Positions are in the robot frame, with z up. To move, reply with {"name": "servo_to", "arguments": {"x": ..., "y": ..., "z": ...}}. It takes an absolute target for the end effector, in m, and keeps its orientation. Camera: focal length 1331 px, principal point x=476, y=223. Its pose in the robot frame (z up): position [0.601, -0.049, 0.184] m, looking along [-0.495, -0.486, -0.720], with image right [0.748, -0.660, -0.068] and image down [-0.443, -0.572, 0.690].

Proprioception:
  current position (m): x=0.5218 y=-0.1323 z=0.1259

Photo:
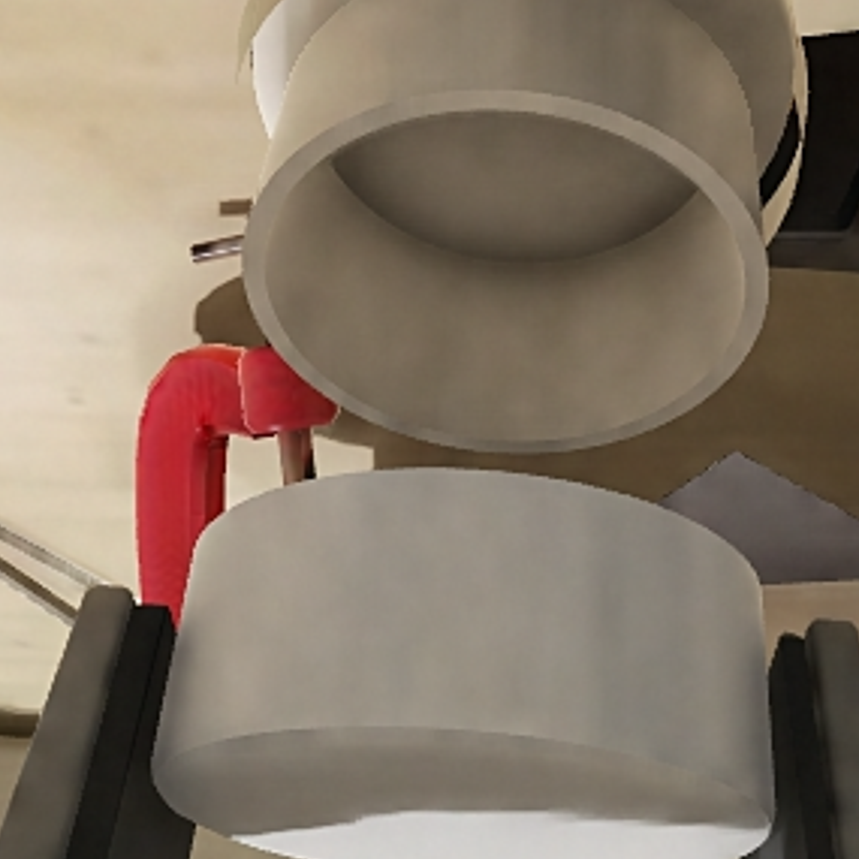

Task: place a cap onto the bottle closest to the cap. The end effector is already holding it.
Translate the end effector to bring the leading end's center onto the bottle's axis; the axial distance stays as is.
{"name": "servo_to", "arguments": {"x": 0.5391, "y": -0.1148, "z": 0.1259}}
